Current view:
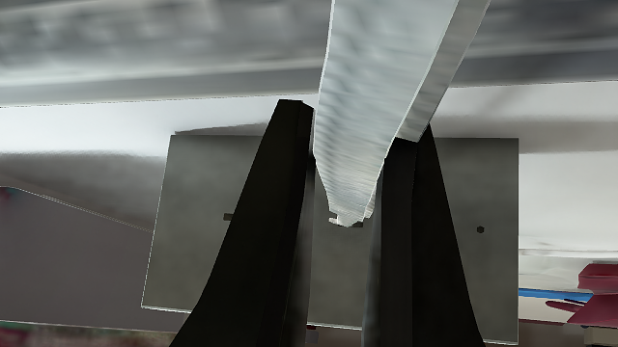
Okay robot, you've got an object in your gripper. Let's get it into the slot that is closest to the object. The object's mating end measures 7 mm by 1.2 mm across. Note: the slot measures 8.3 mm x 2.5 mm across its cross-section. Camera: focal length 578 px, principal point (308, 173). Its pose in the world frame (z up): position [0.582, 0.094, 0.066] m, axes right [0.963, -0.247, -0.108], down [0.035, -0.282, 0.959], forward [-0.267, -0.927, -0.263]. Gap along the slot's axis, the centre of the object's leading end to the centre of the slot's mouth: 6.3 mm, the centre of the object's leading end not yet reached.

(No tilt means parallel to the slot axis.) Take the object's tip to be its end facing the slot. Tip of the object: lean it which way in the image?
Right
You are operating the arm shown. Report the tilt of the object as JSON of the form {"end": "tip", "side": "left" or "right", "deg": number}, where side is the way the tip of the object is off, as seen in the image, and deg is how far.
{"end": "tip", "side": "left", "deg": 12.2}
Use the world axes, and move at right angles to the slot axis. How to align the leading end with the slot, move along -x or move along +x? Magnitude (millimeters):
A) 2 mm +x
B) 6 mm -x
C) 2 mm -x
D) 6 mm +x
A
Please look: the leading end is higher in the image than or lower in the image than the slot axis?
lower
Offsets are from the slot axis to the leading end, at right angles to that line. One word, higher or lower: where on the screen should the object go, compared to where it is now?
higher
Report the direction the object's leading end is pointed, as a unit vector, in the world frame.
[-0.22, -0.97, -0.09]
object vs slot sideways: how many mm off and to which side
2 mm, left
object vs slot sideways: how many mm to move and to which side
2 mm, right
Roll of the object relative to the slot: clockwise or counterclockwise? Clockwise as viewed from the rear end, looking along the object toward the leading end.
clockwise
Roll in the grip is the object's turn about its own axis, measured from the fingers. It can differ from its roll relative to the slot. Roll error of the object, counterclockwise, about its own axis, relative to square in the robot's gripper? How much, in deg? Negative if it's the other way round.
-11.6
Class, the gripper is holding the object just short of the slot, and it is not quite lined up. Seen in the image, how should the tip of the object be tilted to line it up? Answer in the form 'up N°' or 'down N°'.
down 6.5°
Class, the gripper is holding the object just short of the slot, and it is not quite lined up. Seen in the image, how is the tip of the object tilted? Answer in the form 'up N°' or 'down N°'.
up 6.5°
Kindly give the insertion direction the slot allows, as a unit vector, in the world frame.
[0.00, -1.00, 0.00]
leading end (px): (339, 223)
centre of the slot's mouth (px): (350, 223)
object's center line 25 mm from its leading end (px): (340, 214)
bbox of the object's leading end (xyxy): [329, 218, 348, 227]
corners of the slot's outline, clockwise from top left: (338, 218), (363, 220), (363, 227), (337, 226)
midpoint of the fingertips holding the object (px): (351, 155)
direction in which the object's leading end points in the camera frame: [0.04, 0.18, 0.98]
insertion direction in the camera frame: [0.25, 0.28, 0.93]
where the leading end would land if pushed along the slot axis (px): (343, 227)
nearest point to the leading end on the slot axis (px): (347, 219)
